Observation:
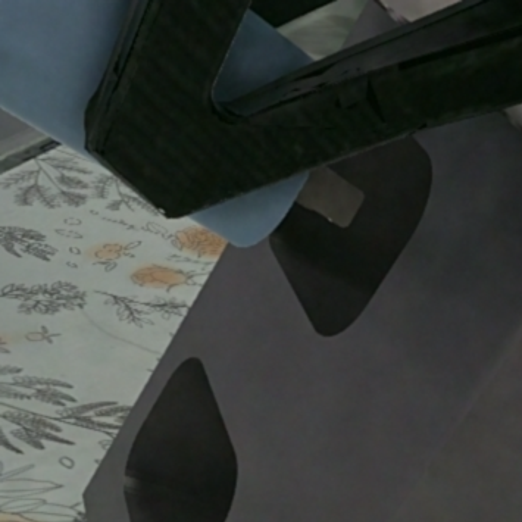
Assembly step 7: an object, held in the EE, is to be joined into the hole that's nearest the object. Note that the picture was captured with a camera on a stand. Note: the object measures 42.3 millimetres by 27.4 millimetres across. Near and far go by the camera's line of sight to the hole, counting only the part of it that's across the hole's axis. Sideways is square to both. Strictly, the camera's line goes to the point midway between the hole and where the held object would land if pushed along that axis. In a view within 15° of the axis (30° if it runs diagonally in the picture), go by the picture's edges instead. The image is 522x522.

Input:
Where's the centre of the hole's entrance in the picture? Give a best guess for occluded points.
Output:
[341, 205]
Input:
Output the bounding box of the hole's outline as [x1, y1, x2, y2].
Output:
[269, 85, 432, 335]
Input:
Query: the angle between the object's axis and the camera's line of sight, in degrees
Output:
63.5
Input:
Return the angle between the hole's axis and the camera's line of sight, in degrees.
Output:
64.0
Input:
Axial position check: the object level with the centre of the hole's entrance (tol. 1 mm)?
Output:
yes
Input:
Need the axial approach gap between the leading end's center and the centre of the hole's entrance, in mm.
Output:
0.6
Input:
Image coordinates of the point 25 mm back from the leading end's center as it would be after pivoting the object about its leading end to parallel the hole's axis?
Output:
[197, 128]
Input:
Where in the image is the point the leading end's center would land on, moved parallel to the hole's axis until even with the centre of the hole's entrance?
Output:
[341, 204]
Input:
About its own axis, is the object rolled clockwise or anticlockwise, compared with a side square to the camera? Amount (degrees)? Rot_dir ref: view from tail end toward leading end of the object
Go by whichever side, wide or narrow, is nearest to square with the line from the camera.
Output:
3.0° anticlockwise
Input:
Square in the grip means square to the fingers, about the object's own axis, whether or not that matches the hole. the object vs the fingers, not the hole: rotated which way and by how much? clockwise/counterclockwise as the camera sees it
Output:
counterclockwise, 13.2°
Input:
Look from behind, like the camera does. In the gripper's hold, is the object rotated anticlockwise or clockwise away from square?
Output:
It's rotated anticlockwise by 13.2 degrees.
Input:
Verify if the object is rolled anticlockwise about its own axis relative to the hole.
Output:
yes
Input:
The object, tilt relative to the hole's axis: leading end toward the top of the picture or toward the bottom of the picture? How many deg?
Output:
5.5° down
